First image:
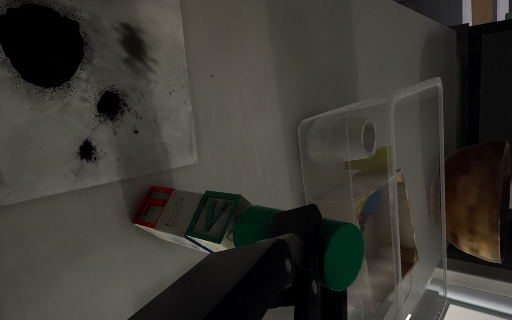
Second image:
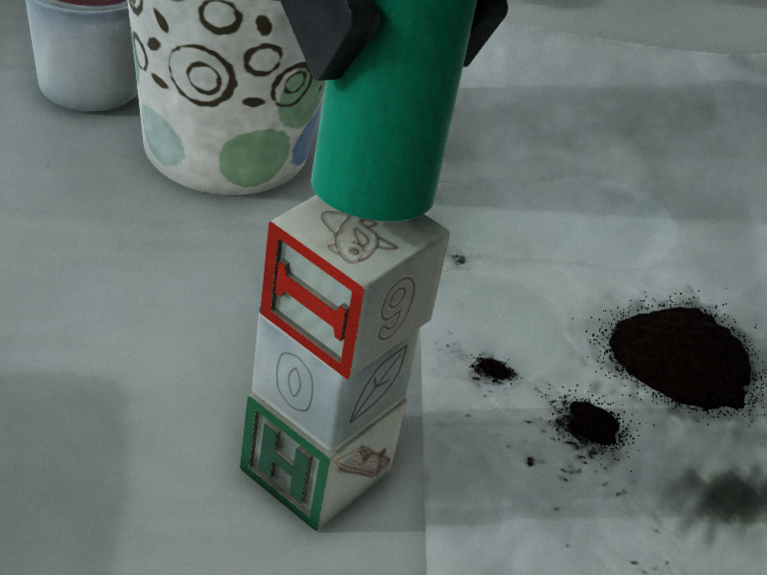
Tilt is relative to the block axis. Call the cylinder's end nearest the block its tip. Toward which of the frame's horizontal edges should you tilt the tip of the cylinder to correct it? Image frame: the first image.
Toward the bottom edge
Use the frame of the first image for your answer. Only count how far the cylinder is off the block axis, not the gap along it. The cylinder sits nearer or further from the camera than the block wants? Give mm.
Nearer, 4 mm.
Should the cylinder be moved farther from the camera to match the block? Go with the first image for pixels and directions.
Yes
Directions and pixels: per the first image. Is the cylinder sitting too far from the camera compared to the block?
No
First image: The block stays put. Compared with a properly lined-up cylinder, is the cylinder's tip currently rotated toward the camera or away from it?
The tip is rotated 10° away from the camera.
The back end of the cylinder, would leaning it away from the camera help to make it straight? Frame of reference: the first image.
Yes
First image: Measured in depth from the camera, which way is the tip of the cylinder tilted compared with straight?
Away from the camera
